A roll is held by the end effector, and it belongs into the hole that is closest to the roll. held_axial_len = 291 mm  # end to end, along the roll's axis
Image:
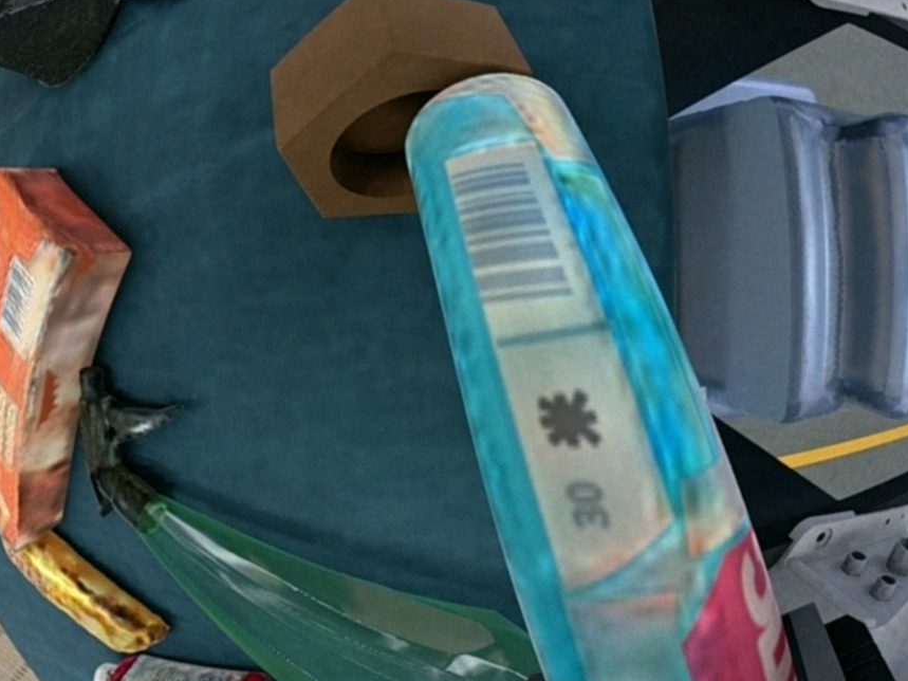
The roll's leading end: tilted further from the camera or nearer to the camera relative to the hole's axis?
Further
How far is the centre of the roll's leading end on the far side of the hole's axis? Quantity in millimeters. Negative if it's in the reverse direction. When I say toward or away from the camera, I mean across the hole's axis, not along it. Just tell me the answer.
-2.4
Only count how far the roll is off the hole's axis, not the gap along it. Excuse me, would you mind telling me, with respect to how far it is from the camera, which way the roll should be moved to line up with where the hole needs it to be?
Farther from the camera
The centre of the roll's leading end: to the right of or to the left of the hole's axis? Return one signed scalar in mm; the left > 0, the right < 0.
-20.8
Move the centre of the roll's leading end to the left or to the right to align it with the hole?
Left
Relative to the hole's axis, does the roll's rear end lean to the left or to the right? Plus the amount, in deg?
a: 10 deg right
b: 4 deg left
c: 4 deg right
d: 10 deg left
b
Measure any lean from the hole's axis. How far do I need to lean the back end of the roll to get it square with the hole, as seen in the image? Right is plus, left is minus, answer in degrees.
4°
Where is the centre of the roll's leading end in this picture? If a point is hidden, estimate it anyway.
(487, 135)
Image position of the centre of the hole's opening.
(414, 150)
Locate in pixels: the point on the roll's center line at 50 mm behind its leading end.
(541, 285)
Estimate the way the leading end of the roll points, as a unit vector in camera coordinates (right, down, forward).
[-0.27, -0.85, 0.45]
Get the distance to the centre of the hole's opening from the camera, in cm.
13.6 cm
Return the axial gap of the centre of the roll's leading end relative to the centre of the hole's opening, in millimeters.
6.2 mm
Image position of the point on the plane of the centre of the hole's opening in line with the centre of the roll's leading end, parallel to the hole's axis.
(480, 119)
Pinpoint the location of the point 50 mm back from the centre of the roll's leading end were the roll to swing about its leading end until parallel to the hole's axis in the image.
(556, 297)
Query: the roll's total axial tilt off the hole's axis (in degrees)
13 deg
